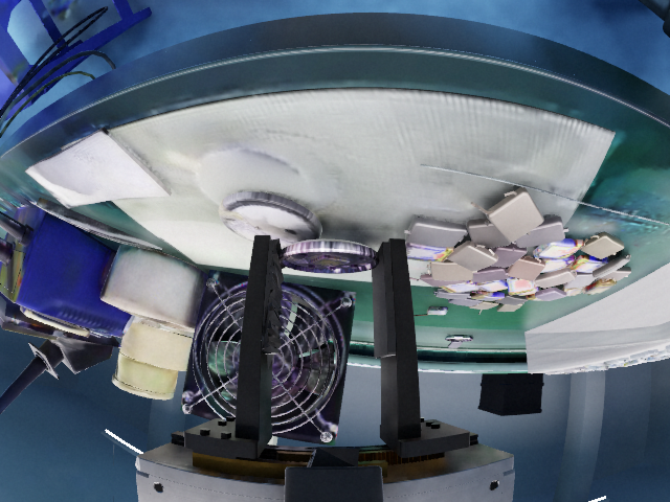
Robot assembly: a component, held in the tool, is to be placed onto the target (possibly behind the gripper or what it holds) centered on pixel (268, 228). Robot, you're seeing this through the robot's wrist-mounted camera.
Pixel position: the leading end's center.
(329, 250)
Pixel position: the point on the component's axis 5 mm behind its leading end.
(328, 261)
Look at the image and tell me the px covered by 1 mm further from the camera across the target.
0.9
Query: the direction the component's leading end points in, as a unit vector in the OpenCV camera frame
[0.02, -0.96, 0.26]
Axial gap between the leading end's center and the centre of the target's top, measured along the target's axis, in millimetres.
7.6 mm
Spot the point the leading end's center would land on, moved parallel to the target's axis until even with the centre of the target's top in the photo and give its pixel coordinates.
(331, 234)
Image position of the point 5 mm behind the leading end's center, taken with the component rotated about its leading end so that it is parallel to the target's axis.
(327, 260)
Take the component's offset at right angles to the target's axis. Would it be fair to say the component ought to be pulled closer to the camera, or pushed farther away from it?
pushed
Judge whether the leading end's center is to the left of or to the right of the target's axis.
Right
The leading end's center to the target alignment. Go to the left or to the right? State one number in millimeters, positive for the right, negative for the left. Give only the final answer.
-29.3
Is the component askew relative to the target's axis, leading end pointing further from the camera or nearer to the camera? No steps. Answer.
Nearer
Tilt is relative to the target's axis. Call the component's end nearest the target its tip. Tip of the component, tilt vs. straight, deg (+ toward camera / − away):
6°
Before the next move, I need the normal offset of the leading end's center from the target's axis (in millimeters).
30.3 mm
